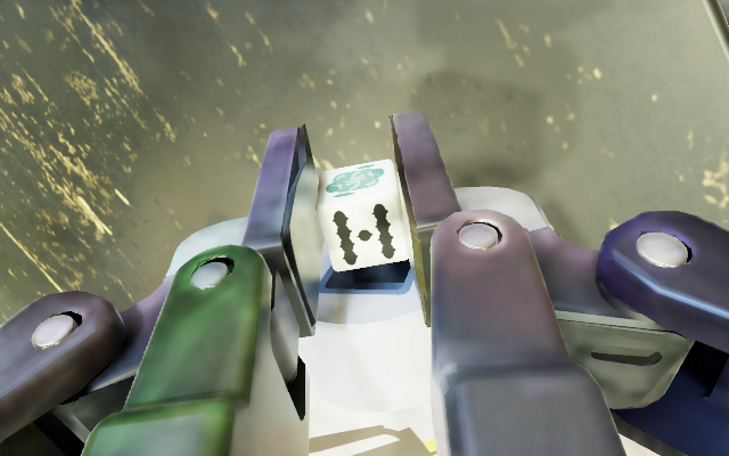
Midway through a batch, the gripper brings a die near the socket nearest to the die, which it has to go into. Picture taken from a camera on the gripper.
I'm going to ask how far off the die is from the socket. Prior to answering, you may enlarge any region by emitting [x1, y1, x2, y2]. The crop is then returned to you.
[280, 120, 490, 330]
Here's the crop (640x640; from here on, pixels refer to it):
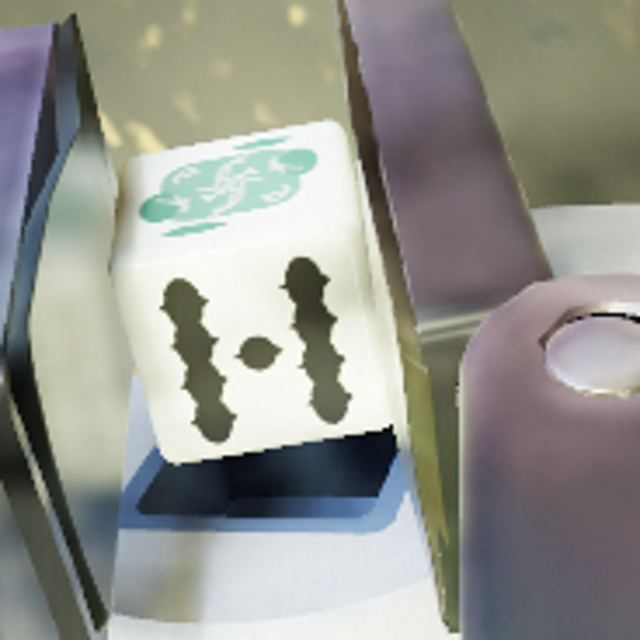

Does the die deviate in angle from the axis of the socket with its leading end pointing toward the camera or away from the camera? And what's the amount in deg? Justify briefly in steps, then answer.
Leading end at [277, 385]
10 mm back along its center line: [250, 262]
If it were straight, that would be at [250, 255]
The difference has a component of 6.6 px toward the camera
At about 5.61 px/mm, that's 6.6 / 5.61 = 1.2 mm
Its tail end leans asin(1.2 / 10) = 7° that way, so its leading end points away from the camera
Answer: away, 7 degrees

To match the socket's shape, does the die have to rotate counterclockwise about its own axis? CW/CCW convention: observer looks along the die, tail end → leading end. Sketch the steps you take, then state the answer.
Across its leading end, its midline runs from [165, 404] to [389, 366]
Matched to the socket, that would run from [171, 384] to [387, 387]
So it's rolled about 18° counterclockwise
Answer: no

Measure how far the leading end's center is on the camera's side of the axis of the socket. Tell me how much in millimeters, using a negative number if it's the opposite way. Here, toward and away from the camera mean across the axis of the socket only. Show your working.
Leading end at [277, 385], socket at [282, 450]
Gap along the axis ≈ 5.2 mm
Pushed straight in, it lands at [290, 450]
Its miss has a component of 1.5 px toward the camera
Scale that way ≈ 6.89 px/mm
Offset = 1.5 / 6.89 = 0.2 mm
Answer: +0.2

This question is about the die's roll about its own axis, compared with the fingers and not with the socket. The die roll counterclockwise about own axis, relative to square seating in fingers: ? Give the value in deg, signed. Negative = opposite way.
+1

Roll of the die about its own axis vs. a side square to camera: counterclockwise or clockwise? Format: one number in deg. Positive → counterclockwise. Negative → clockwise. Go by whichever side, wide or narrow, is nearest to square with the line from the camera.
-4
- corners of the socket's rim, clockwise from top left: [211, 392], [424, 389], [369, 519], [129, 515]
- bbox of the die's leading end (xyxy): [163, 307, 402, 474]
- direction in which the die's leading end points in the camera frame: [0.18, 0.83, 0.52]
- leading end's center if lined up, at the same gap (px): [269, 385]
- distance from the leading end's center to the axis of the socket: 0.6 mm
